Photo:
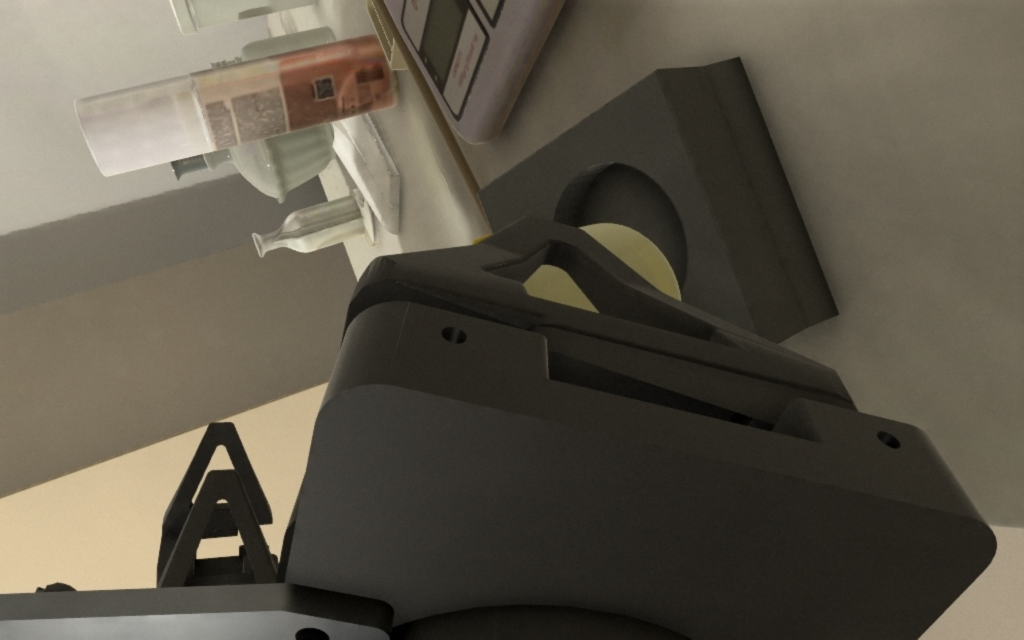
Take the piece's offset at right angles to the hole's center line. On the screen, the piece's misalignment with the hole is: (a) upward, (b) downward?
(b) downward

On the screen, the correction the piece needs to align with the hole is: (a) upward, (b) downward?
(a) upward

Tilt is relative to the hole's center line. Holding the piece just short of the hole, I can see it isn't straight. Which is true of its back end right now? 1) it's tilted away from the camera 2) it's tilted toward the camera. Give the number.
2

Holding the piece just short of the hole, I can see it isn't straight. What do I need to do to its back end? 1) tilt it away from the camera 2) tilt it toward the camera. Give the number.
1
